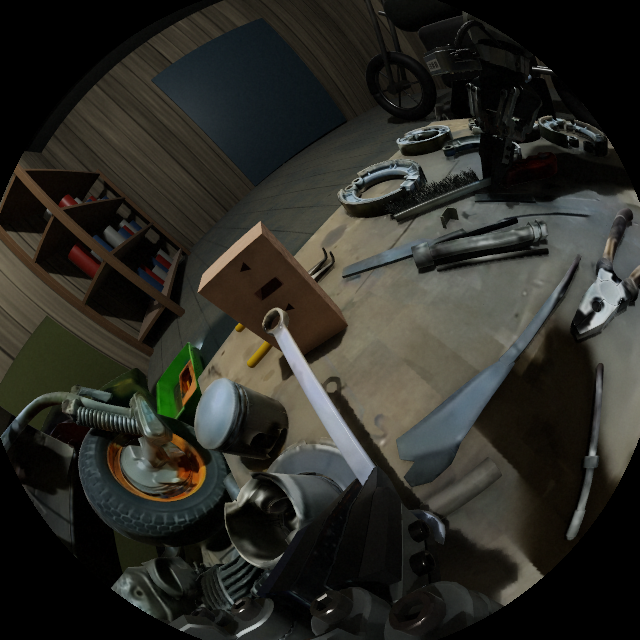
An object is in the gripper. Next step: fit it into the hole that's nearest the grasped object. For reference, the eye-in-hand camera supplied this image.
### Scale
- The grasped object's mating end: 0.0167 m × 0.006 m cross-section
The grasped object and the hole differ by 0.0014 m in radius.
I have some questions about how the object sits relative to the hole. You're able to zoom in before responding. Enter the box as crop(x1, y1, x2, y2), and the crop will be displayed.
crop(180, 210, 370, 400)
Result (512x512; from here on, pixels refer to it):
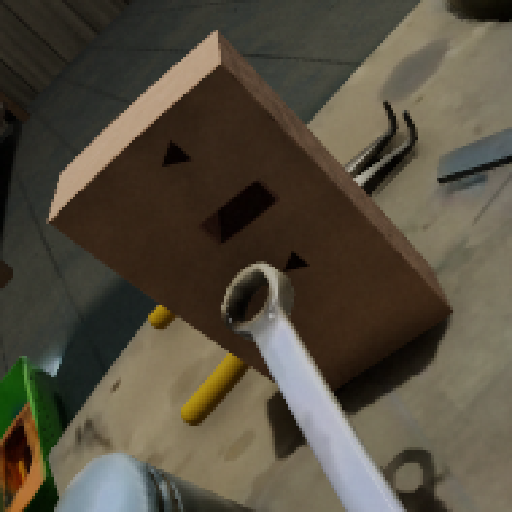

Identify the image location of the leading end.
[245, 279]

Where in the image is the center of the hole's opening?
[238, 212]

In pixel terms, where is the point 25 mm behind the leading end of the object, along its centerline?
[285, 353]

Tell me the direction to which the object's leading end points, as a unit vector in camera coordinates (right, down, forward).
[-0.46, -0.61, 0.64]

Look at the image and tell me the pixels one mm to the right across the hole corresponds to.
3.8

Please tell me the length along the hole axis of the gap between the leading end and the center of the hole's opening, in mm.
26.1

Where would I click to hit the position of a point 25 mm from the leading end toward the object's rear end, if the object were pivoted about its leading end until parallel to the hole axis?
[258, 360]

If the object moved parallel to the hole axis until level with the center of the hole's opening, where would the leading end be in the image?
[236, 215]

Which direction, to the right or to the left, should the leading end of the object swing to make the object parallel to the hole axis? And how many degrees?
13° right

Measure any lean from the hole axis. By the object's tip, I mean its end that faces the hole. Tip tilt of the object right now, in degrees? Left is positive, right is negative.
+13°

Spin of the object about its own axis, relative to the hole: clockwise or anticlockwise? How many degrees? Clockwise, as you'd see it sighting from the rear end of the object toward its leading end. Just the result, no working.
3° anticlockwise

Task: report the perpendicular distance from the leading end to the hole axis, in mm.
1.0

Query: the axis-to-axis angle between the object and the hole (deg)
13
